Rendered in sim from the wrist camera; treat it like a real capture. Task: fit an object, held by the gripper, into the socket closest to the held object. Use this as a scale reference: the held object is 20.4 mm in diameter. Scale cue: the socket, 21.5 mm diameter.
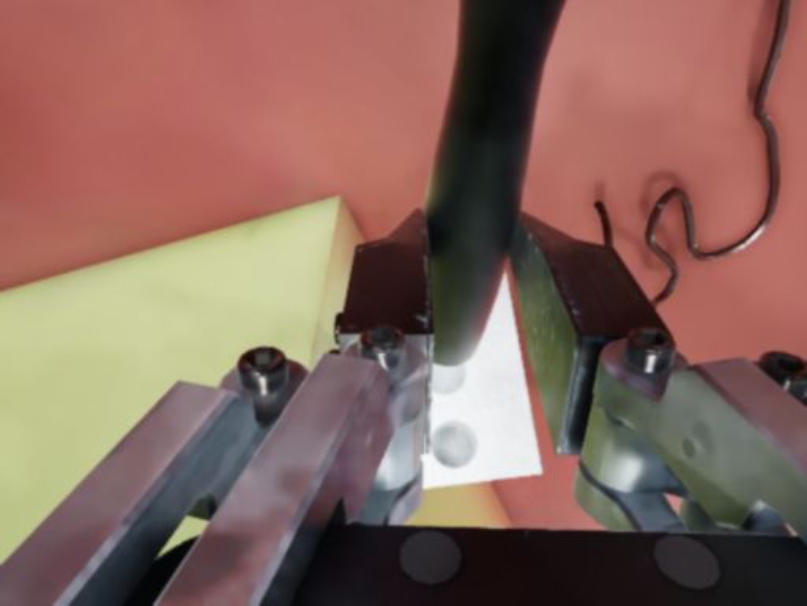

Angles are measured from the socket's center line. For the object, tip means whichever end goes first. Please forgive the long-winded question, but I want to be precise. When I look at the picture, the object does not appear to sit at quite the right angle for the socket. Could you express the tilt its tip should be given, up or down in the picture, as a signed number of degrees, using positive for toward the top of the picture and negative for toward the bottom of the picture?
+8°
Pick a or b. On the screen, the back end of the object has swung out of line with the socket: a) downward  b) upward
b
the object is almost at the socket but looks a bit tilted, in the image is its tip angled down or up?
its tip is angled down.
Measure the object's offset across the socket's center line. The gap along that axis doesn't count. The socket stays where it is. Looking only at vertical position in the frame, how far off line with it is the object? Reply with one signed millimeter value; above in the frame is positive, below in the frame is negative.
-8 mm
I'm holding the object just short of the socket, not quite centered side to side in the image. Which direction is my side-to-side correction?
Rightward.
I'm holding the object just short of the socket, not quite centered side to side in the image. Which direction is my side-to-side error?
Leftward.
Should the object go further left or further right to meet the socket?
right
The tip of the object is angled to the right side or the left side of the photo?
It is angled to the left side.
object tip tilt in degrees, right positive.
-2
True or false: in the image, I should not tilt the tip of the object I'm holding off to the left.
True
